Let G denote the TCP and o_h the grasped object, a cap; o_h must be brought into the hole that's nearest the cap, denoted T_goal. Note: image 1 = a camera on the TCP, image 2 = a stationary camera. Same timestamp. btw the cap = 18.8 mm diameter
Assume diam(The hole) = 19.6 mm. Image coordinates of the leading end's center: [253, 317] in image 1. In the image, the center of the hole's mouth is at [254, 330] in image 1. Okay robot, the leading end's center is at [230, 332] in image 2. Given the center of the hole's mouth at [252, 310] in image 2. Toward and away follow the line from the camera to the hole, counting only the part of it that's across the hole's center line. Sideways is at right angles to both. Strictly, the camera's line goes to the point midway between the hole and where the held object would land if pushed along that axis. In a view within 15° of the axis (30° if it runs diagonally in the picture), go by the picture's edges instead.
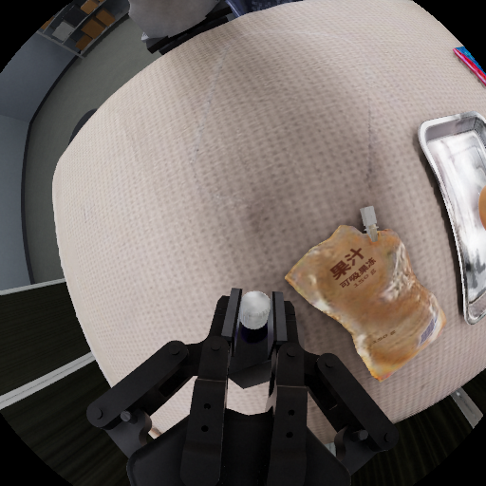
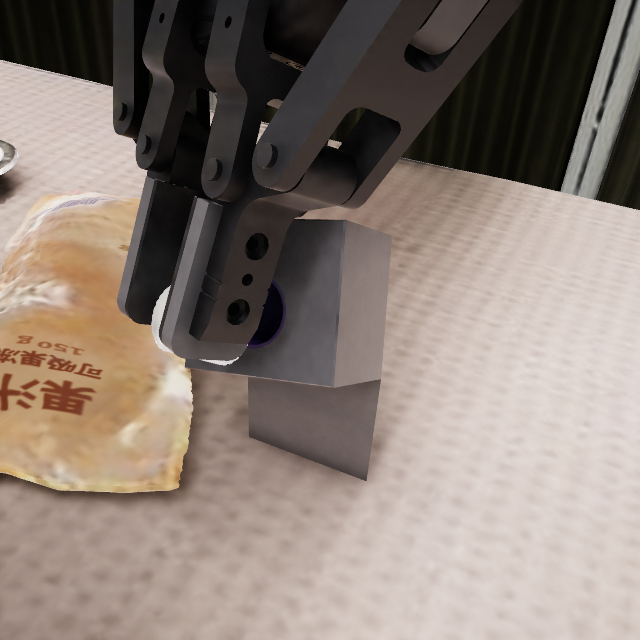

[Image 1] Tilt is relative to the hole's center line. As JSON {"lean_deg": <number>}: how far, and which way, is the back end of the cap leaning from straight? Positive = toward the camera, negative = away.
{"lean_deg": 15}
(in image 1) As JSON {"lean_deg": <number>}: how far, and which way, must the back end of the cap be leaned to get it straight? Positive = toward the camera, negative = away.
{"lean_deg": -15}
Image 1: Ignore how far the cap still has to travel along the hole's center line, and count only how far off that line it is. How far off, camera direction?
6 mm too far from the camera.
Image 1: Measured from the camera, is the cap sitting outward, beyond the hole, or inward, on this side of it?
Outward
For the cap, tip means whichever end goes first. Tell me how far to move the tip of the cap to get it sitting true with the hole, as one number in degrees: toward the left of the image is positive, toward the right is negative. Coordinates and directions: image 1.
-16°
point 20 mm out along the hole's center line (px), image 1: [245, 314]
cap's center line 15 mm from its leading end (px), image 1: [255, 306]
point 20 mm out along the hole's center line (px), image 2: [211, 308]
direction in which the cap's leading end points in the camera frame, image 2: [0.67, 0.24, 0.70]
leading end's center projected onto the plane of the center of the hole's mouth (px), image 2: [243, 331]
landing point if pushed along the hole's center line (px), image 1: [256, 322]
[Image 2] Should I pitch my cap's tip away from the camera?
Yes.
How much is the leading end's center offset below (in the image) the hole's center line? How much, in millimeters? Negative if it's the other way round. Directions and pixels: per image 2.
+6
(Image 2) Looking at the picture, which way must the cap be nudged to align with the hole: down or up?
Up
